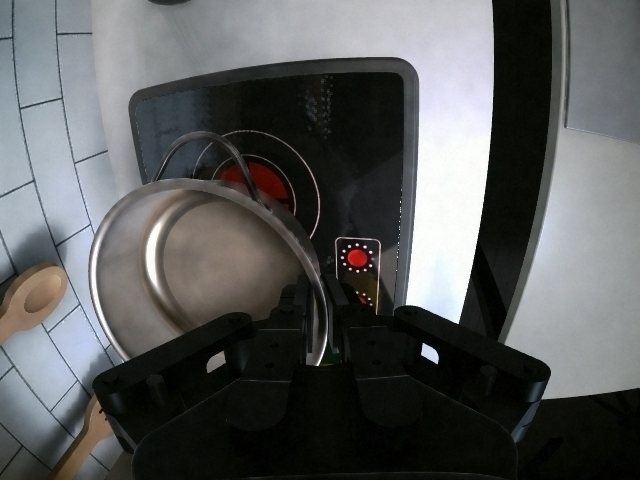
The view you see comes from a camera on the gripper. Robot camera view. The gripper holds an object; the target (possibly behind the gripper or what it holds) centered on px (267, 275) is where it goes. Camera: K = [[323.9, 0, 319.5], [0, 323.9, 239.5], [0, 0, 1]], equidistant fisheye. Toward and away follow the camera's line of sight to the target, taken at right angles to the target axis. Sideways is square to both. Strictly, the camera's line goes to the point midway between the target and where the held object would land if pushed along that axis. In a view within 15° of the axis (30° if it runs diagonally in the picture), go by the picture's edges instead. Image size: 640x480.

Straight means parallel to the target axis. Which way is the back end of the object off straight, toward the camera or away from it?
Toward the camera, by 15.2°.
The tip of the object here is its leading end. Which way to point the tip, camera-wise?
Toward the camera.
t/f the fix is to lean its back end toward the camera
false
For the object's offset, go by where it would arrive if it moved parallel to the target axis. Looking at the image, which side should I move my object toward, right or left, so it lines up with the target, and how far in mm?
Right, 22 mm
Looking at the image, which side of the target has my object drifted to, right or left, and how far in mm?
Left, 22 mm
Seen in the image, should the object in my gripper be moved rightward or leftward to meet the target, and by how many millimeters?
Rightward, 22 mm
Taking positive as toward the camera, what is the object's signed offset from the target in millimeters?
+16 mm
